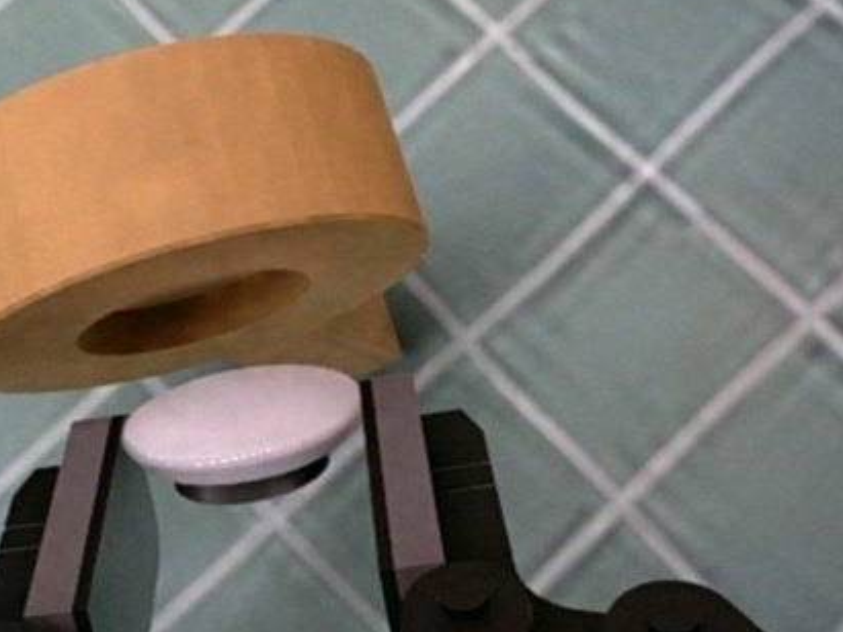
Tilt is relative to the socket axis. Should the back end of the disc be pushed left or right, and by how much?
Right, 4.7°
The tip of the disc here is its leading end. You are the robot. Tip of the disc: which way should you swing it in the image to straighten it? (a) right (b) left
b
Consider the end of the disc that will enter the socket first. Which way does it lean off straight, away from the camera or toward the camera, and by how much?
Toward the camera, 29.8°
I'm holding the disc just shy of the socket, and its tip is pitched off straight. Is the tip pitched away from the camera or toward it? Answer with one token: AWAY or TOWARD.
TOWARD
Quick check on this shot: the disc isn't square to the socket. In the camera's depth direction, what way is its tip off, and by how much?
Toward the camera, 29.8°
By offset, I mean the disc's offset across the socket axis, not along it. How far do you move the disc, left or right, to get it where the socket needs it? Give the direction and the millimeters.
2.8 mm left
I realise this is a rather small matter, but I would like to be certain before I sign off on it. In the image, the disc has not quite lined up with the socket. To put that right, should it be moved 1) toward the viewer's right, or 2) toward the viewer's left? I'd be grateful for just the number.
2
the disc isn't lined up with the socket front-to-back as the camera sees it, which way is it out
forward, toward the camera
